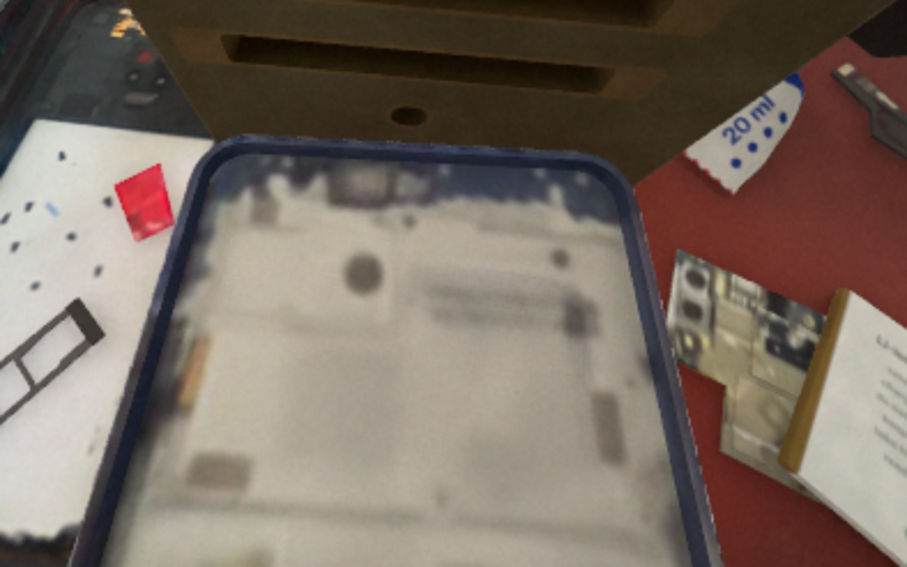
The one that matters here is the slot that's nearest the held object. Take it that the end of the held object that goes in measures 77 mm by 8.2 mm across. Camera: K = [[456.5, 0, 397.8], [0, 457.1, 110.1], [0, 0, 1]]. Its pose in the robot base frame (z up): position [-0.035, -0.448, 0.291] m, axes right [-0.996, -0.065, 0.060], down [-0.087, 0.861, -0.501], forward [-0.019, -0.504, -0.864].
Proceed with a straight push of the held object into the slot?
Not yet. Twist the held object 3° clockwise, as seen from its tail end. Move the held object 2.3 mm toward the viewer. Then guide it straight in.

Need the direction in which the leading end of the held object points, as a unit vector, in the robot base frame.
[0.01, -1.00, -0.03]

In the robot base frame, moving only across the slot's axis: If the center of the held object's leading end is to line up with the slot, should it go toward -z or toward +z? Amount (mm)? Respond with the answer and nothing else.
+z, 2.3 mm

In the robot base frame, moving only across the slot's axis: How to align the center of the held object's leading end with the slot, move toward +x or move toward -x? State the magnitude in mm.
+x, 0.2 mm

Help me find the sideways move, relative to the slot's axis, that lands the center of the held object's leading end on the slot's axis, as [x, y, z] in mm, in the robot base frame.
[0.2, 0.0, 2.3]

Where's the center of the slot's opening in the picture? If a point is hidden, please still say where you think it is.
(417, 65)

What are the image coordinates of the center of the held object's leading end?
(413, 149)

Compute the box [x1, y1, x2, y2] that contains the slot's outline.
[217, 33, 619, 94]

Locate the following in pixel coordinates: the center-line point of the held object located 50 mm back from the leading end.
(401, 496)

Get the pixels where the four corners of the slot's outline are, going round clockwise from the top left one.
(217, 33), (619, 69), (598, 94), (229, 61)

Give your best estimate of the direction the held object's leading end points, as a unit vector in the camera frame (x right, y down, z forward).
[0.05, -0.85, 0.53]

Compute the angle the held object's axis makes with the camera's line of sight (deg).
63°

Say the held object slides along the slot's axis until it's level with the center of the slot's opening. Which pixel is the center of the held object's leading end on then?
(417, 71)

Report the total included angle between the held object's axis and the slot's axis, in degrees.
2°
